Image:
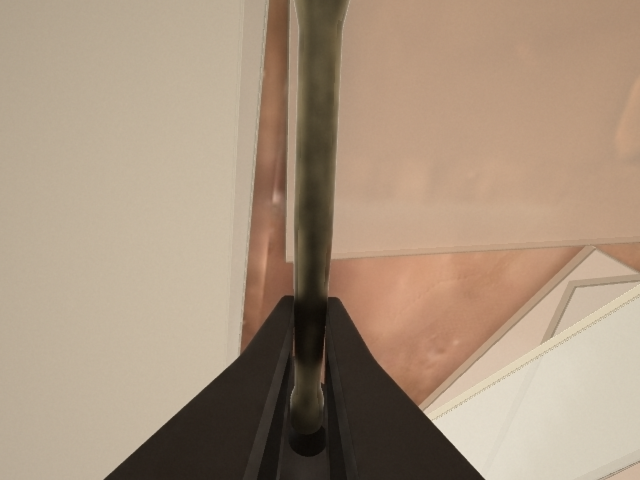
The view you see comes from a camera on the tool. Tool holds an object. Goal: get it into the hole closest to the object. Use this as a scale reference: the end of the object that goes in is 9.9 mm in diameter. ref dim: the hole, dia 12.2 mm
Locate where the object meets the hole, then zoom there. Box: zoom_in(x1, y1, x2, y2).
zoom_in(200, 300, 380, 480)
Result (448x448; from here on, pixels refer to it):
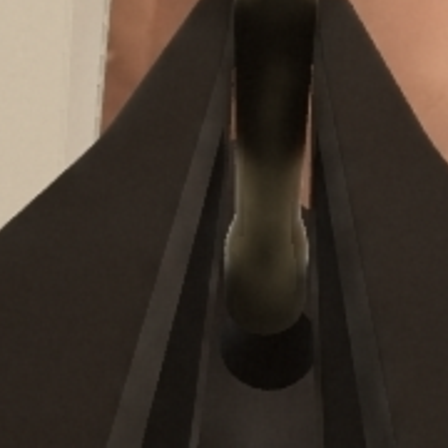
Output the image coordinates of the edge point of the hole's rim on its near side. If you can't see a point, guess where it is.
[264, 390]
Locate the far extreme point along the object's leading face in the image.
[267, 273]
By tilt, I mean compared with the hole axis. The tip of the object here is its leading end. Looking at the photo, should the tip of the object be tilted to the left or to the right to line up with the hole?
To the left.
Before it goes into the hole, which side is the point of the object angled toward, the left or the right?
It's angled toward the right.
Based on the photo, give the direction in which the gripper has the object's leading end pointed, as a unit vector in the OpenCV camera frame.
[-0.04, 0.93, 0.37]
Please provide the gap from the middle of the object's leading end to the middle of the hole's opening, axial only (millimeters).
5.0
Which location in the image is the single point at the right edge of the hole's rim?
[317, 347]
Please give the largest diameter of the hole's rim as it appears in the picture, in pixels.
98
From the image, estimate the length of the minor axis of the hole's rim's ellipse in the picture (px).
91
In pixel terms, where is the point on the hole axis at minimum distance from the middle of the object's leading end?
[270, 316]
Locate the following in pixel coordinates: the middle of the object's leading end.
[264, 304]
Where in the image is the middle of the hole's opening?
[268, 342]
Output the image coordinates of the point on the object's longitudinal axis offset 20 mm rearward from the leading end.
[269, 175]
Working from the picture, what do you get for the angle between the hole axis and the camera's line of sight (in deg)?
34
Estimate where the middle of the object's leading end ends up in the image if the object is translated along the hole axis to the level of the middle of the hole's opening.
[262, 330]
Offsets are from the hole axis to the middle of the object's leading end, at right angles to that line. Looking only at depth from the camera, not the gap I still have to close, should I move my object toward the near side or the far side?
Toward the near side.
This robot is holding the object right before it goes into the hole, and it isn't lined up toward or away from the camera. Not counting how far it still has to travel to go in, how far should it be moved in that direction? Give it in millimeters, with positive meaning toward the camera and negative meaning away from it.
+1.6 mm
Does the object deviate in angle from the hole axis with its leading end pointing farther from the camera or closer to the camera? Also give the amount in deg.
7 degrees closer
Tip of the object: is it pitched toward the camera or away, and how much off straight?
Toward, 7°
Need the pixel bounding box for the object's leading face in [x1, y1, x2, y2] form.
[224, 273, 304, 338]
